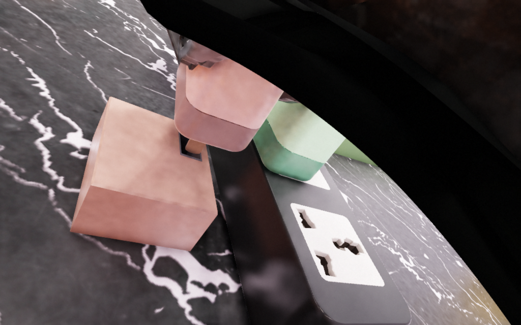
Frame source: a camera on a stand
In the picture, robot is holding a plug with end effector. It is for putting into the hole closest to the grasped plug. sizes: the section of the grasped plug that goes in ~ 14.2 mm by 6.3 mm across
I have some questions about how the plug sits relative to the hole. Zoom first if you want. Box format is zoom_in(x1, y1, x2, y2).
zoom_in(150, 30, 310, 190)
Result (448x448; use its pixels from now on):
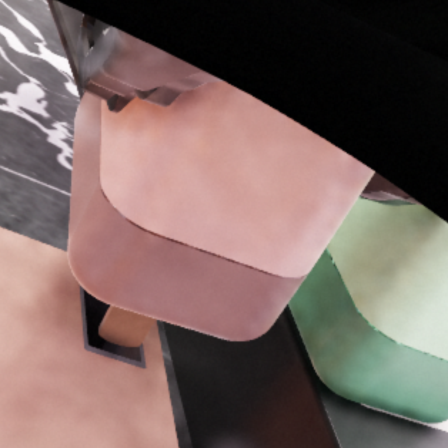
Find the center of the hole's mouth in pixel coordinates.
x=111, y=319
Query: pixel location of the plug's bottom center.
x=116, y=311
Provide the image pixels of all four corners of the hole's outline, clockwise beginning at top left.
x=82, y=278, x=132, y=296, x=141, y=362, x=88, y=345
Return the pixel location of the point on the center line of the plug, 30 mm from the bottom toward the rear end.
x=206, y=148
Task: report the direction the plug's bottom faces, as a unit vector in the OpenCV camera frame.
[-0.50, 0.65, 0.57]
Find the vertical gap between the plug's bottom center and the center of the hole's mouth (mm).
1.6 mm
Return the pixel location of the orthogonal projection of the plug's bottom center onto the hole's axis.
x=116, y=311
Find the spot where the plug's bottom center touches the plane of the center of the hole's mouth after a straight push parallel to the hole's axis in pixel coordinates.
x=111, y=319
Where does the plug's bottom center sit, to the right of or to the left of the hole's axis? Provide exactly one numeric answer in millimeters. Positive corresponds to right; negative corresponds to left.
+0.1
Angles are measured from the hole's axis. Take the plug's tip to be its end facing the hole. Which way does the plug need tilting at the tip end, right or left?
Left
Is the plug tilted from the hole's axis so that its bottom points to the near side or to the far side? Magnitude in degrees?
far side, 7°
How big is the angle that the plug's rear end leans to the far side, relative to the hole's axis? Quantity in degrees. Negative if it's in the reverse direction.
-7
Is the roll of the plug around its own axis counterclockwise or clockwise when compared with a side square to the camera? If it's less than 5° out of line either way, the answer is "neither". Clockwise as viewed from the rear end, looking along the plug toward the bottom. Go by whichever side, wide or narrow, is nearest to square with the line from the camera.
counterclockwise
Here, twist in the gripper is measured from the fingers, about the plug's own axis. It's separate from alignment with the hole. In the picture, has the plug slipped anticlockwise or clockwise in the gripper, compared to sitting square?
clockwise
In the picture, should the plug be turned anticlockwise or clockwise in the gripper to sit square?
anticlockwise
